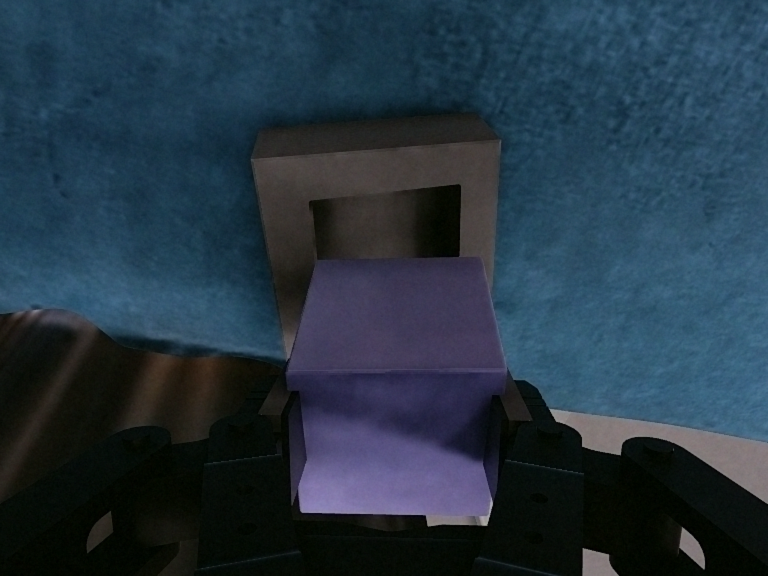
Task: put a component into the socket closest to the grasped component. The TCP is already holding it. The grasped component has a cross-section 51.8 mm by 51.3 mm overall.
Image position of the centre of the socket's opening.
(386, 260)

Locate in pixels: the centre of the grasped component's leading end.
(396, 325)

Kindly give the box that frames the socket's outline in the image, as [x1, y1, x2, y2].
[304, 184, 461, 328]

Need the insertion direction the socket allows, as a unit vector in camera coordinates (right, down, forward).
[-0.10, -0.52, 0.85]

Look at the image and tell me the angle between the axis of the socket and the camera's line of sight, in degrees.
29.1

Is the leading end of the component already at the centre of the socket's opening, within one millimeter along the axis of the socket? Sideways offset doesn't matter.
no

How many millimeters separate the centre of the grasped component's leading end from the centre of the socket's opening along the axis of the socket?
33 mm

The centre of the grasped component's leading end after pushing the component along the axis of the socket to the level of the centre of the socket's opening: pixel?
(386, 274)

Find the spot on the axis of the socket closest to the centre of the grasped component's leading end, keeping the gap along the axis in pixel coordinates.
(397, 309)

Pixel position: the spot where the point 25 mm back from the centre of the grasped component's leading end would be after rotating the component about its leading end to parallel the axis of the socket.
(407, 375)

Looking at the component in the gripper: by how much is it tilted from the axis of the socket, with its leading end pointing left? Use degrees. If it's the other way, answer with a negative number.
-8.0

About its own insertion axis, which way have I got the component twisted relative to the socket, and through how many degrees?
Clockwise, through 1.8 degrees.

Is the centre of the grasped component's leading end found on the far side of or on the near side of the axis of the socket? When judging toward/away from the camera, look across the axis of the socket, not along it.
far side

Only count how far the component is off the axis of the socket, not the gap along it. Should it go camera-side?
Yes.
